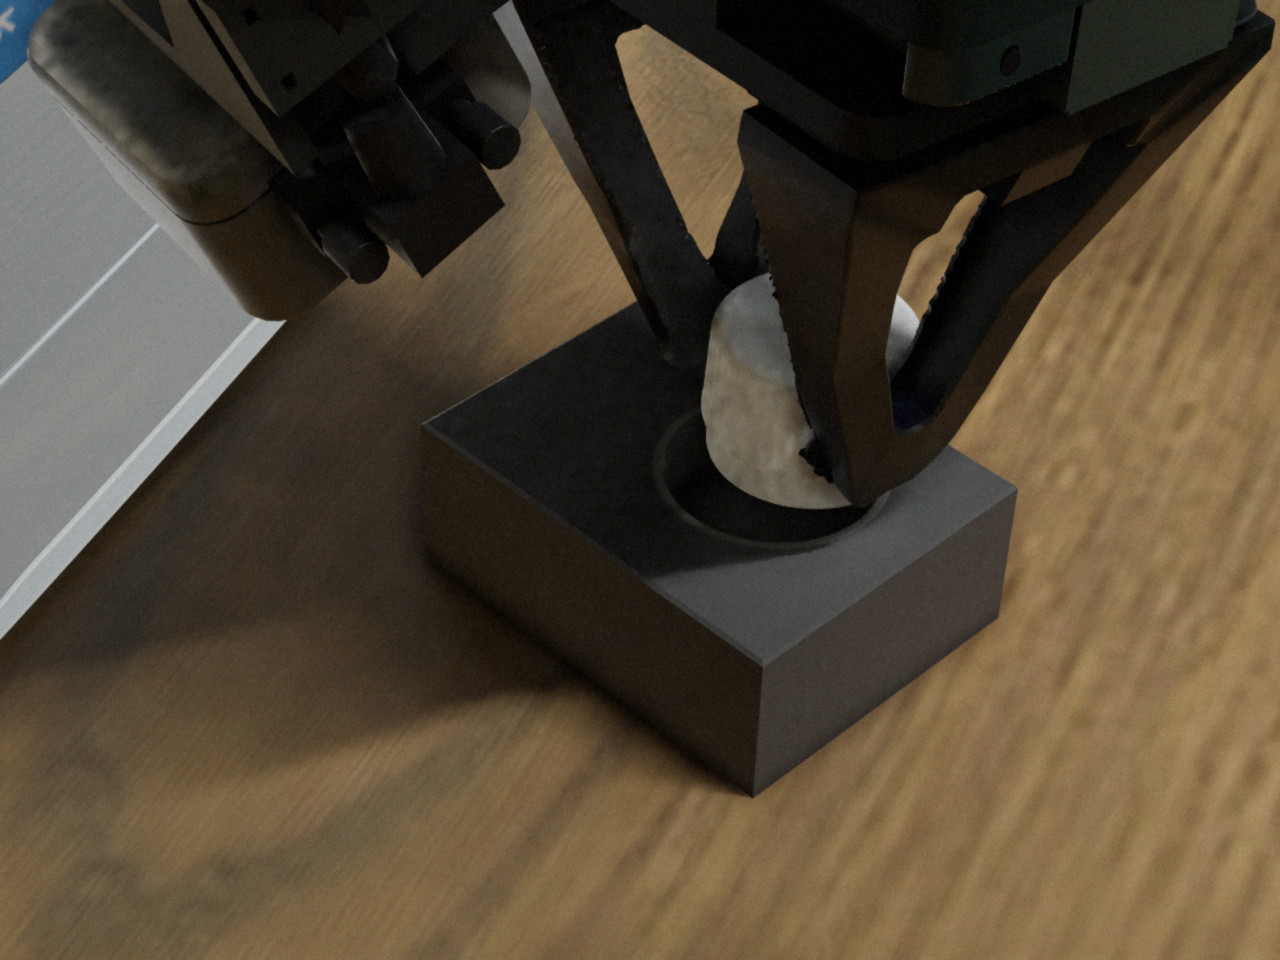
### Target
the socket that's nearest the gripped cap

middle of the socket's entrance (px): (772,468)
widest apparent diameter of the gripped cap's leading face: 203 px
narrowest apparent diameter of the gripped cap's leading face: 128 px
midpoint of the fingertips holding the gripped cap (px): (799,417)
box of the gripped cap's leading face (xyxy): [705, 381, 909, 510]
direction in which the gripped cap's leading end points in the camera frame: [-0.03, 0.76, 0.64]
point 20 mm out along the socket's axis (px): (781,357)
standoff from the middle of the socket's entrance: 2.3 mm
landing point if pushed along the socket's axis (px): (806,456)

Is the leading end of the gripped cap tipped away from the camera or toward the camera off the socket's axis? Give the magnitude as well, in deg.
toward, 1°

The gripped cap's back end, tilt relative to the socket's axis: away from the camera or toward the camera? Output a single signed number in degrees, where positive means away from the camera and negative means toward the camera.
+1

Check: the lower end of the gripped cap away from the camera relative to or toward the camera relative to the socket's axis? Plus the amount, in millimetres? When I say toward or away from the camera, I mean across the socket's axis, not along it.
away, 3.1 mm
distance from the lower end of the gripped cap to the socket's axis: 5.6 mm
